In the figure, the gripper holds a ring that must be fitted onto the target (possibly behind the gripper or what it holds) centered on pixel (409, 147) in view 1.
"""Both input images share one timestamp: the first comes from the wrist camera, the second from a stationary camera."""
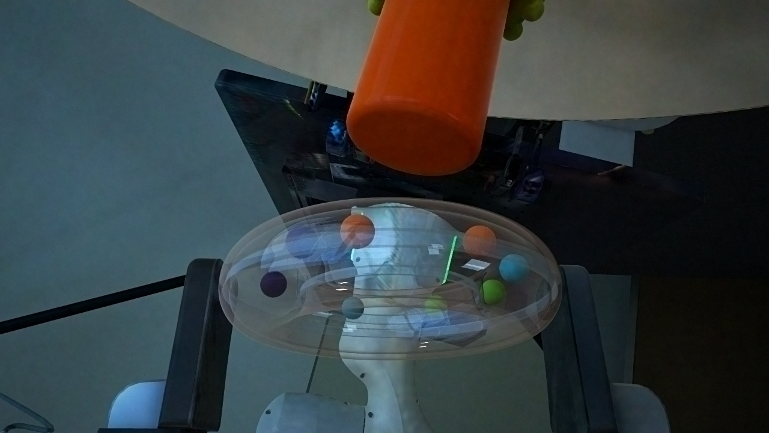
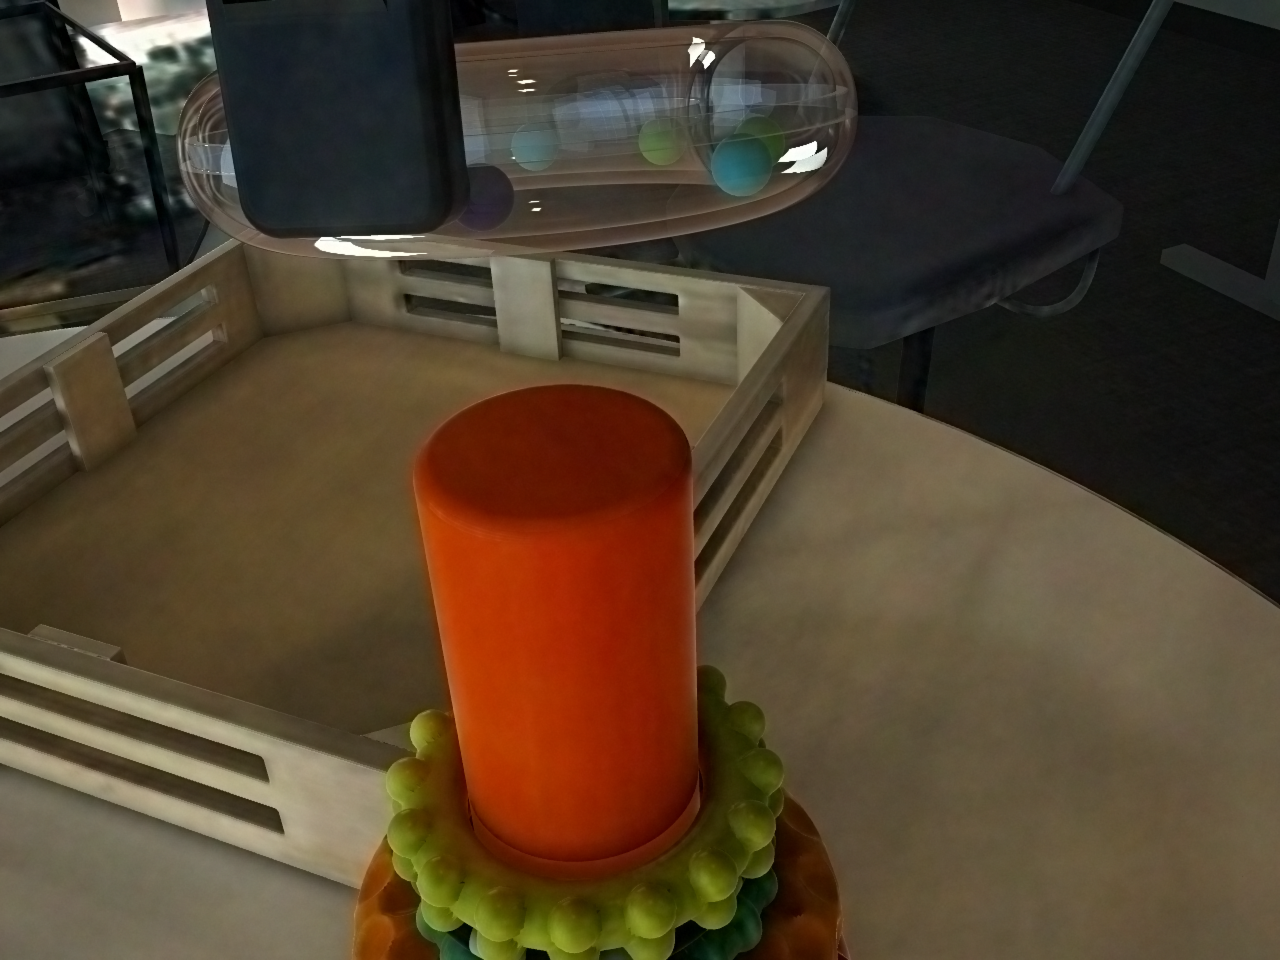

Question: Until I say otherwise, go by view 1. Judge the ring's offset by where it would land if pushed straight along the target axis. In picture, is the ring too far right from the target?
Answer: Yes

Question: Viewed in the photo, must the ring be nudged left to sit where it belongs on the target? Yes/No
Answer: Yes

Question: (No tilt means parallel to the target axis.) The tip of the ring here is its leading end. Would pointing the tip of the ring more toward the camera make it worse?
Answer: No

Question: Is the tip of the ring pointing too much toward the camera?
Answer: No

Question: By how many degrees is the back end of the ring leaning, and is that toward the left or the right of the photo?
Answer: 14°, toward the right.

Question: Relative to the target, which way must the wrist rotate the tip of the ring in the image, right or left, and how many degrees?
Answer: Right, 14 degrees

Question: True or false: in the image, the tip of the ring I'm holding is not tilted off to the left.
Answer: False
